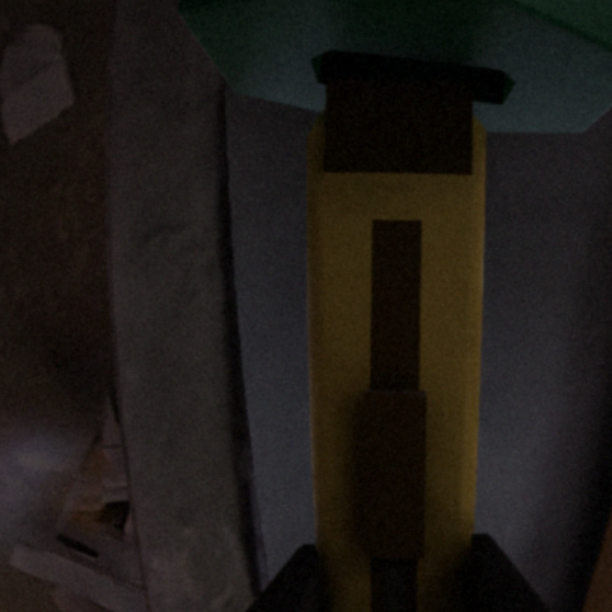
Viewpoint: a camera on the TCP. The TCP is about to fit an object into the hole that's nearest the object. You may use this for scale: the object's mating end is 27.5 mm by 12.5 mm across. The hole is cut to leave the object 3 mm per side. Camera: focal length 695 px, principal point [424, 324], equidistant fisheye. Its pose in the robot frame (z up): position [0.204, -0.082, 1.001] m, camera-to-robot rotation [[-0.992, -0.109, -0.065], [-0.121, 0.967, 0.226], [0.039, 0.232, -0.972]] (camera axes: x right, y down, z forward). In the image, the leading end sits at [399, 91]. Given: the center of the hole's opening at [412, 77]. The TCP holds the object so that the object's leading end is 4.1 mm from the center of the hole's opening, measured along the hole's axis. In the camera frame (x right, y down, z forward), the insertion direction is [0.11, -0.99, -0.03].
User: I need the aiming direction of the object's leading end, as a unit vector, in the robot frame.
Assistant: [0.10, -0.98, -0.19]
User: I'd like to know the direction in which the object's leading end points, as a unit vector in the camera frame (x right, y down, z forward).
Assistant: [0.01, -1.00, -0.04]
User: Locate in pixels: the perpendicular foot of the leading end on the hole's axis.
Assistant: [409, 100]
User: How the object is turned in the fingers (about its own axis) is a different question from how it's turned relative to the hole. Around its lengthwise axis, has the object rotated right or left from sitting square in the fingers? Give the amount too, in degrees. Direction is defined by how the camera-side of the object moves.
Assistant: Right, 1°
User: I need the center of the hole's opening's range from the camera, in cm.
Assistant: 11.8 cm
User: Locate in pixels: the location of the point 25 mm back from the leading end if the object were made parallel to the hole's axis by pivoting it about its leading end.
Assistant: [380, 245]
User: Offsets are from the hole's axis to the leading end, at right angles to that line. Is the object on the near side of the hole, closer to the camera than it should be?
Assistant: Yes
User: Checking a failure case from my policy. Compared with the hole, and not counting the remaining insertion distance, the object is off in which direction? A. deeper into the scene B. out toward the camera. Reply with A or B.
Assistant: B
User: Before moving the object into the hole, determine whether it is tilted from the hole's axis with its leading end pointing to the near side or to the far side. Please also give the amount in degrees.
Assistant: 0°
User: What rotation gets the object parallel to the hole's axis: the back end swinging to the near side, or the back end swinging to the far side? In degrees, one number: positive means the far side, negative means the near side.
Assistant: 0
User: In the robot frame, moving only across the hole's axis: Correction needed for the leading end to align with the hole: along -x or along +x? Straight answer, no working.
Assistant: -x
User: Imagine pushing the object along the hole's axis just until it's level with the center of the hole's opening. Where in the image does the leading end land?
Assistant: [402, 67]
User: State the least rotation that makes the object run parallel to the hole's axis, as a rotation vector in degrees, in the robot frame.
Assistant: [0, 1, -5]
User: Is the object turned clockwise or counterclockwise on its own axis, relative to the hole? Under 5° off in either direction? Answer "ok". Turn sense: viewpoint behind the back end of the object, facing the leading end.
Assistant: ok
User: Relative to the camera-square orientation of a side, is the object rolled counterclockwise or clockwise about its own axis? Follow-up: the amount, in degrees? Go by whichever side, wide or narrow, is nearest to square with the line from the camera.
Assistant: Clockwise, 1°
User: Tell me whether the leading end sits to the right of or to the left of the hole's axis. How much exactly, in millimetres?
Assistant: Left, 1.9 mm
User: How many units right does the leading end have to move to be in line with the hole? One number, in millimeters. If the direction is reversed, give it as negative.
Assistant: 1.9
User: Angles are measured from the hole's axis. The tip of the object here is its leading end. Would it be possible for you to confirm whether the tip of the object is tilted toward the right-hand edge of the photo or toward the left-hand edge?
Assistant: It is tilted toward the left-hand edge.
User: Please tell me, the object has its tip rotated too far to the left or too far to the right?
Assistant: Too far to the left.
